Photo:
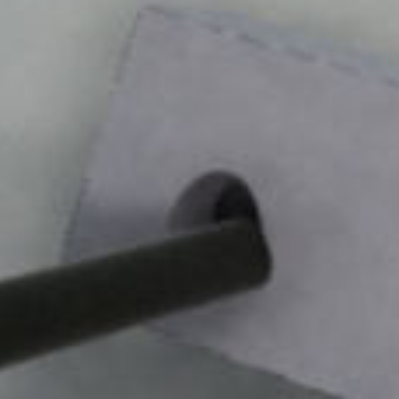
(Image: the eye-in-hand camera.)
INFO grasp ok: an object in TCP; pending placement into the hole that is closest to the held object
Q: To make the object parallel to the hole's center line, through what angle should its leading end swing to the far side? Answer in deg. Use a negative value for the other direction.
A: 10

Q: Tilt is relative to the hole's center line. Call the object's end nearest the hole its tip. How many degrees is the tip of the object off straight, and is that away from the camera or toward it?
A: 10°, toward the camera

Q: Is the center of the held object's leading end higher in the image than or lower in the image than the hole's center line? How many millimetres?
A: lower, 4 mm

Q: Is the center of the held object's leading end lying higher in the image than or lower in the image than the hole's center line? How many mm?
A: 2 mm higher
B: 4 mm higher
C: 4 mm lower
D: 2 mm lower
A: C

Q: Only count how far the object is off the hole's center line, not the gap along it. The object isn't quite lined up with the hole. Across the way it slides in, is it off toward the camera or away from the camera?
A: toward

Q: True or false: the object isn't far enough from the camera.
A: True

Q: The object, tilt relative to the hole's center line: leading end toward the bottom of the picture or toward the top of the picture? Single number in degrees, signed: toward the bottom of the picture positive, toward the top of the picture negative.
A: 0
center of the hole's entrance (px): (215, 219)
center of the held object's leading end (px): (238, 256)
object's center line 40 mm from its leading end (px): (36, 314)
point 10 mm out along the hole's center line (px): (187, 225)
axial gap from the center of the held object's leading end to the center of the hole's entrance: 3 mm
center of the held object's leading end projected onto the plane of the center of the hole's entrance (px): (247, 254)
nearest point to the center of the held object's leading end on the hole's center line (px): (206, 221)
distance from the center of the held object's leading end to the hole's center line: 5 mm
